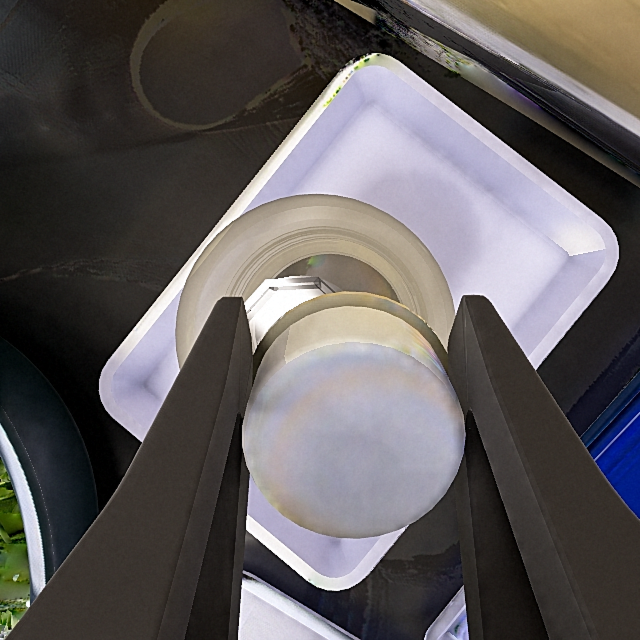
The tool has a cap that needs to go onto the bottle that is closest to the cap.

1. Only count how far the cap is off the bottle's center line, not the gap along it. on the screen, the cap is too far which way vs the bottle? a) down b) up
a

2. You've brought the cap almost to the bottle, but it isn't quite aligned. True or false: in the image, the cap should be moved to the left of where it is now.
True

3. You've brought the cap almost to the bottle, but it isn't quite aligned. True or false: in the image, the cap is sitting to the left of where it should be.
False

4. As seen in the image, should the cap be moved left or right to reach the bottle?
Left

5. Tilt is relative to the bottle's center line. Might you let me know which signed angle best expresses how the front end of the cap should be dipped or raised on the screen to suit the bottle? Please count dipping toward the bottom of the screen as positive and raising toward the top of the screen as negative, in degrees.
+17°
